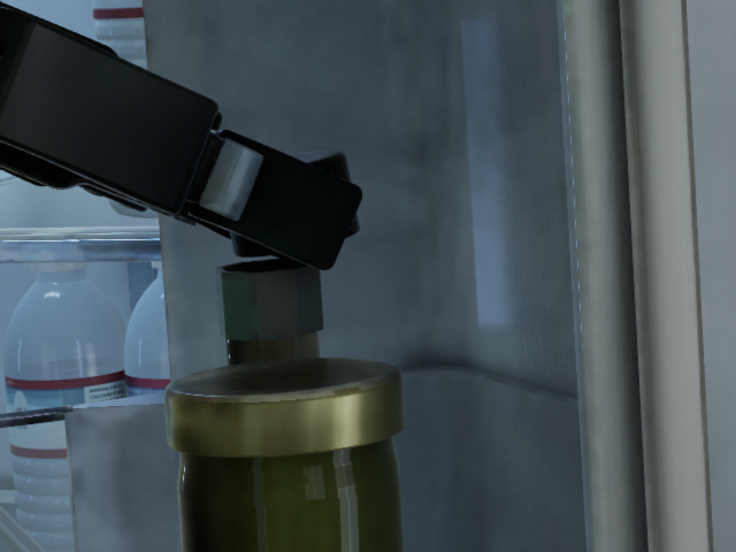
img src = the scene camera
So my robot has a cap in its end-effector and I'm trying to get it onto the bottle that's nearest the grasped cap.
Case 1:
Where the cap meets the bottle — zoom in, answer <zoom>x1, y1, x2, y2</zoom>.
<zoom>140, 100, 420, 380</zoom>
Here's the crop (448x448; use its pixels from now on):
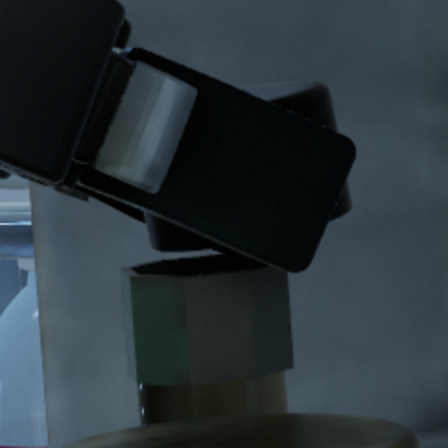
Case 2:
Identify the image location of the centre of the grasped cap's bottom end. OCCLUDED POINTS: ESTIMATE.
[252, 229]
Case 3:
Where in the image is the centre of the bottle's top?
[202, 264]
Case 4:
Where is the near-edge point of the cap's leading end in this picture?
[254, 243]
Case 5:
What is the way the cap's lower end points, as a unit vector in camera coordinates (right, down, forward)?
[0.18, 0.97, 0.14]
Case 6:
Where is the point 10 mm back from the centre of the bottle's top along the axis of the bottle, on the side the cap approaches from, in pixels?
[198, 198]
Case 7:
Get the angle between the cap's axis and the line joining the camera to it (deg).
82.7°
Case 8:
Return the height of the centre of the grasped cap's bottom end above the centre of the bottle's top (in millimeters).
4.7 mm
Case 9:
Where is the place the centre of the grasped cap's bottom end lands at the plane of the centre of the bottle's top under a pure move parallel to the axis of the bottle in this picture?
[254, 260]
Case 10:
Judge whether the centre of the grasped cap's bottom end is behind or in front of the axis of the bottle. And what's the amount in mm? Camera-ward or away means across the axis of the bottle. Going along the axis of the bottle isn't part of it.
Can't tell exactly from this view: somewhere between 8.0 mm in front and 4.0 mm behind. A closer look or another angle would help.
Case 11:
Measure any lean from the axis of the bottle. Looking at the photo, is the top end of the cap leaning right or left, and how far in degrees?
Left, 7.3°
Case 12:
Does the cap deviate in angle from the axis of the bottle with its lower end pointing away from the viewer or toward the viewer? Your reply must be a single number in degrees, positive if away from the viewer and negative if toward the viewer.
+1.4
